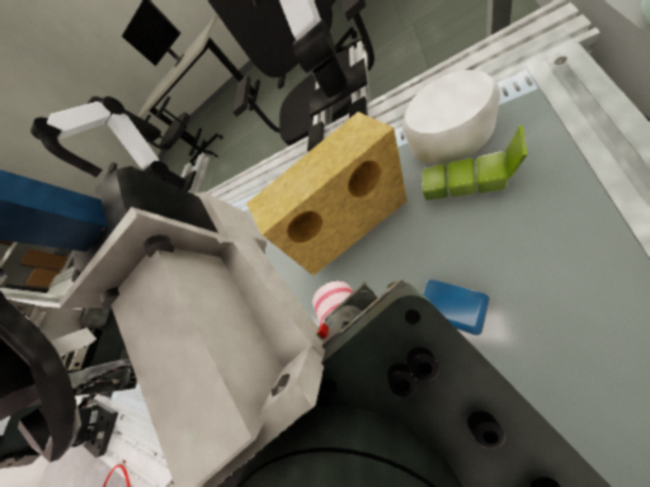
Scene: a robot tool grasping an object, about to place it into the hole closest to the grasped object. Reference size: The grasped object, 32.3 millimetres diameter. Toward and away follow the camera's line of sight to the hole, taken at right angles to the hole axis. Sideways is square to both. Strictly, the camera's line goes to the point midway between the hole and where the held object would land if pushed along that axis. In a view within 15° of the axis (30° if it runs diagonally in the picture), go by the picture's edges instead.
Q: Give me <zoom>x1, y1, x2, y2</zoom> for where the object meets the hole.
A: <zoom>240, 180, 400, 340</zoom>
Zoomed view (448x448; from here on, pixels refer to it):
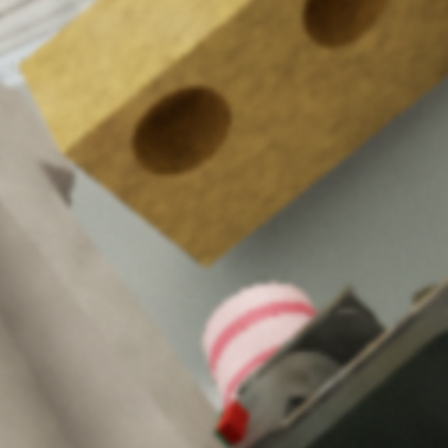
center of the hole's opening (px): [183, 133]
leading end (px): [256, 323]
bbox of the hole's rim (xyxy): [132, 86, 231, 175]
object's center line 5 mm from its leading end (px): [262, 336]
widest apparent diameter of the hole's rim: 108 px
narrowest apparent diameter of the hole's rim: 77 px
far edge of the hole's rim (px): [202, 163]
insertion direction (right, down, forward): [-0.48, -0.62, 0.62]
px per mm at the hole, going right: 2.8
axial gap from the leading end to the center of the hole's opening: 75 mm
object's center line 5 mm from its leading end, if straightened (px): [265, 337]
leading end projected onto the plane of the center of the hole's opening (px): [152, 161]
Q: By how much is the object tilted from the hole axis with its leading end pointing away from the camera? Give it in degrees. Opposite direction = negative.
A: 13.6
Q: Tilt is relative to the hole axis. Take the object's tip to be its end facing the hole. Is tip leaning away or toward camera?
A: away
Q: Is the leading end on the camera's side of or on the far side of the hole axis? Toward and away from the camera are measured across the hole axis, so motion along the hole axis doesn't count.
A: far side
